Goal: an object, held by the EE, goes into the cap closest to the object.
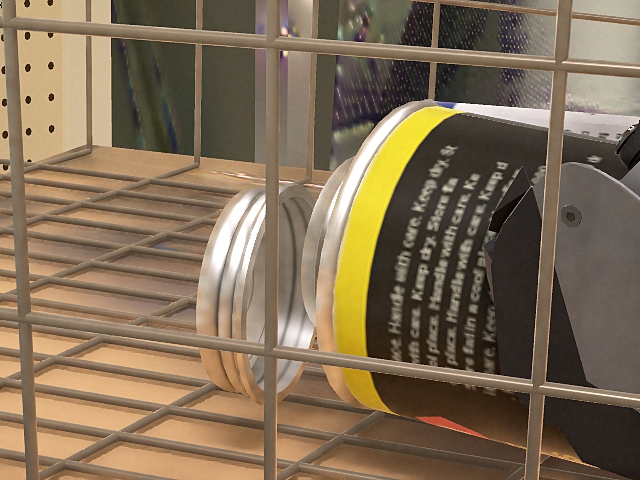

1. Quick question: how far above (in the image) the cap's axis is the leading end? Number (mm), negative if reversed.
12.9

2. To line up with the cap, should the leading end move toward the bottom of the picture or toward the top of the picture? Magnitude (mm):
down, 12.9 mm

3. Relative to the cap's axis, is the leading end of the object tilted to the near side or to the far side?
far side

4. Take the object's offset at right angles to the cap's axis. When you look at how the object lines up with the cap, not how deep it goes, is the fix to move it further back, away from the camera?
No

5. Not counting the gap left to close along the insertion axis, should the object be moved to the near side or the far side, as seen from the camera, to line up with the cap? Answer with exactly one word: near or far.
near

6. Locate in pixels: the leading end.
[346, 243]

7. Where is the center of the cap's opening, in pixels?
[285, 295]

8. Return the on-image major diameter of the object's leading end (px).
181 px

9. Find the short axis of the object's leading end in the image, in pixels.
81 px

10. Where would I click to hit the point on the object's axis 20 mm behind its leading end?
[427, 262]

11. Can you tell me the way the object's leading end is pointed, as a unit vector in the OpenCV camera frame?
[-0.87, -0.20, 0.46]

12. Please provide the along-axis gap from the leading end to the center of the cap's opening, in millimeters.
9.7 mm

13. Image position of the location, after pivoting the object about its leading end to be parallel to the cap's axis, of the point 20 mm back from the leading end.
[433, 255]

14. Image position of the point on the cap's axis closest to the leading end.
[326, 301]

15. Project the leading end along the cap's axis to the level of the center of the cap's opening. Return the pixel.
[305, 238]

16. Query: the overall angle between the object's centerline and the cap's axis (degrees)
9°
